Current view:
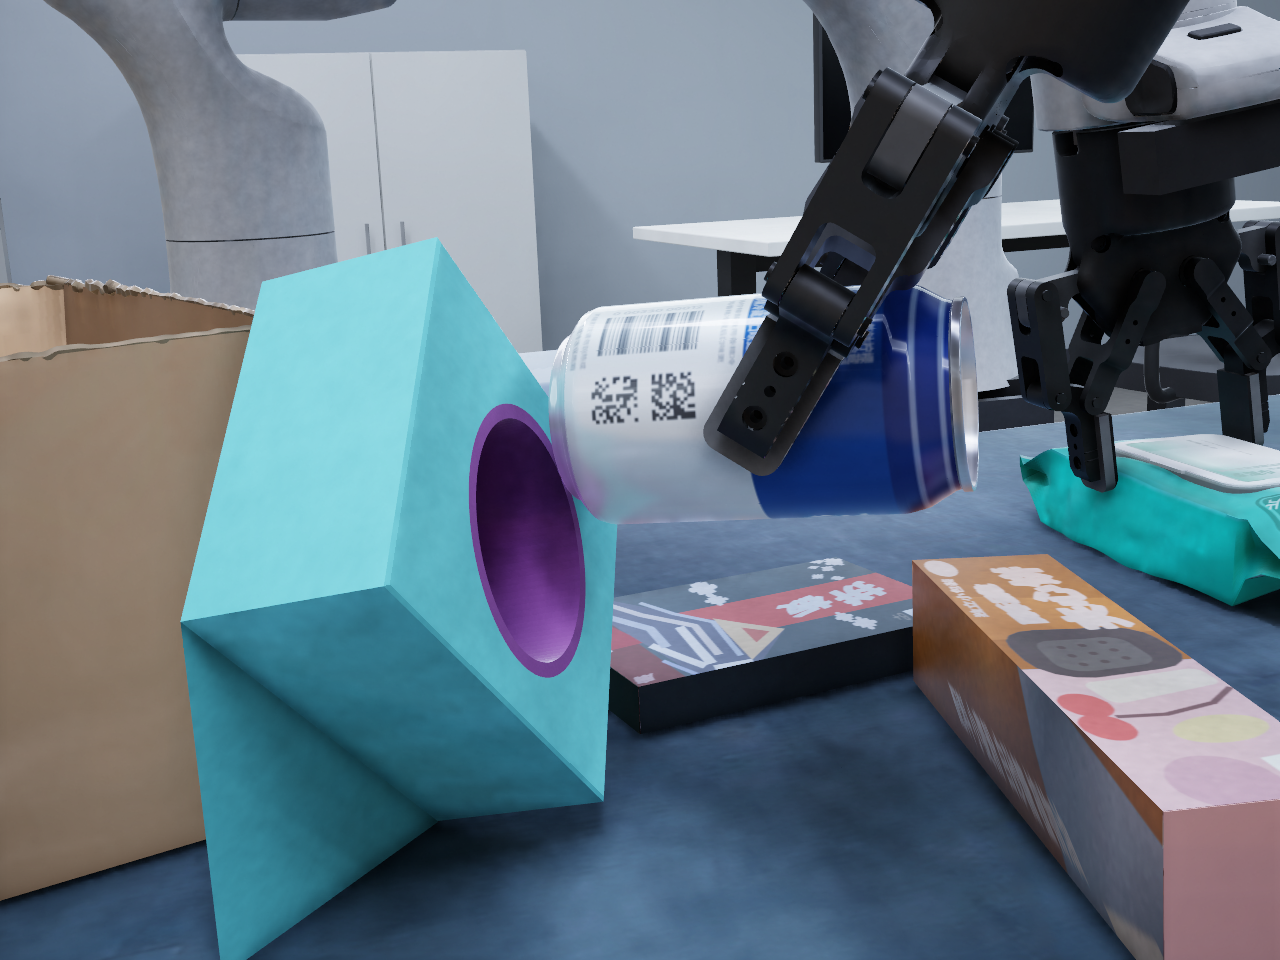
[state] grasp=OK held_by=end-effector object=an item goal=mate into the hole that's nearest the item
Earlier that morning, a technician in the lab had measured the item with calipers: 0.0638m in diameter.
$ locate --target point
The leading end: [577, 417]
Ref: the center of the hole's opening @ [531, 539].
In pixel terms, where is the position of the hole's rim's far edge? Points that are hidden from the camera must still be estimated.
[574, 526]
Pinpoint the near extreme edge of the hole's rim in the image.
[481, 554]
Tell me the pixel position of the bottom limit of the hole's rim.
[555, 660]
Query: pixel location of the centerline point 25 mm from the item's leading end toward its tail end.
[658, 412]
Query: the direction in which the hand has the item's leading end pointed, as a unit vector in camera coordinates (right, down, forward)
[-0.95, 0.04, 0.30]
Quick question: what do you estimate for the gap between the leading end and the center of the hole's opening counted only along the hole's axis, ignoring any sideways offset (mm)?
10.8
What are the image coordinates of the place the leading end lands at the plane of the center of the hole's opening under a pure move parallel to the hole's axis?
[543, 424]
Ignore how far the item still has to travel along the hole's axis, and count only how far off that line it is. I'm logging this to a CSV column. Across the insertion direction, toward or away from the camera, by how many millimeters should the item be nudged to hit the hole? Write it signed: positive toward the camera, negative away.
25.9
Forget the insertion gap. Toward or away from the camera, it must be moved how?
Toward the camera
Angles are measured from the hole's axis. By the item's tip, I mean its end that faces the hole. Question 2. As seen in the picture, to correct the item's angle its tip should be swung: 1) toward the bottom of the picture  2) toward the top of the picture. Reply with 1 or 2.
1
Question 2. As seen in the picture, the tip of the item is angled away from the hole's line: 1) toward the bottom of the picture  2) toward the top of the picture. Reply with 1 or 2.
2
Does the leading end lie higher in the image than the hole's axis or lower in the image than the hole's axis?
Higher
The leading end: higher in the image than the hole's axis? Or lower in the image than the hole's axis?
Higher
